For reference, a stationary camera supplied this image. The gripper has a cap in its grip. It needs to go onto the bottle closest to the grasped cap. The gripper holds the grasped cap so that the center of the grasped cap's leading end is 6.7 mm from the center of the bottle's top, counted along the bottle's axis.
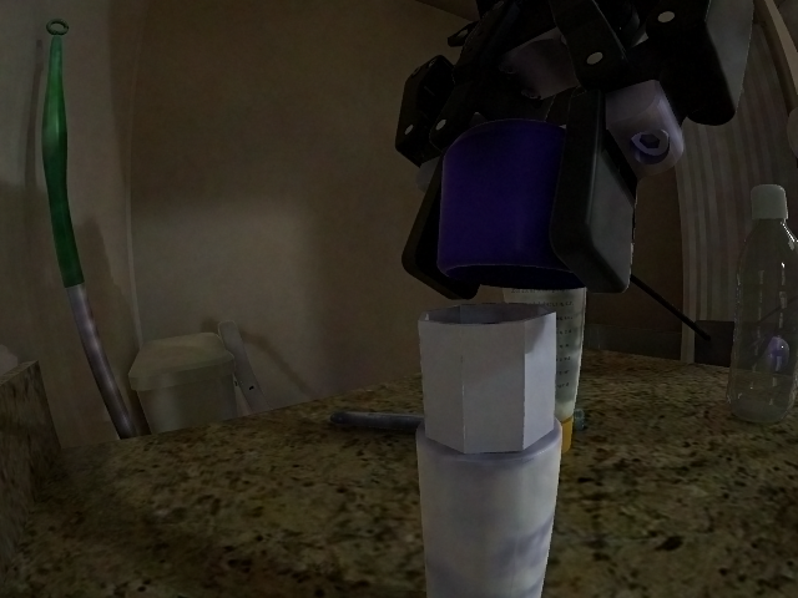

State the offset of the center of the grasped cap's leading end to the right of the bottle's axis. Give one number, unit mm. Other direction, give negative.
8
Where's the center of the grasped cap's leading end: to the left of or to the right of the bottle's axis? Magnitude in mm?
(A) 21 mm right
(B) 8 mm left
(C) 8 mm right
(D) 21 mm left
C
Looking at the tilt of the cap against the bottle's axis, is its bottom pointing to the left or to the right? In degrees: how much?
Left, 7°
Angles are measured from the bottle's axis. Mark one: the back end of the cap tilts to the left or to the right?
right
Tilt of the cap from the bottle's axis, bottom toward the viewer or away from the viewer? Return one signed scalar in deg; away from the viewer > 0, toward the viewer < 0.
-12
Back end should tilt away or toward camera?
toward
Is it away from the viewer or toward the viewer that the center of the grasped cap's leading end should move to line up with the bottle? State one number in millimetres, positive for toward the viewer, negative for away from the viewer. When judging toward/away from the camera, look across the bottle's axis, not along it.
-1
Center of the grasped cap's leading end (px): (519,280)
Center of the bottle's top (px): (485,312)
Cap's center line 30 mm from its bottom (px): (522,154)
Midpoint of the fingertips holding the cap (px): (503,285)
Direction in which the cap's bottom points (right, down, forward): [-0.09, 0.99, -0.07]
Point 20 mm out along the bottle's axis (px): (479,221)
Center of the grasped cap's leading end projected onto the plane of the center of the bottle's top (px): (520,310)
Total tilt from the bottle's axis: 14°
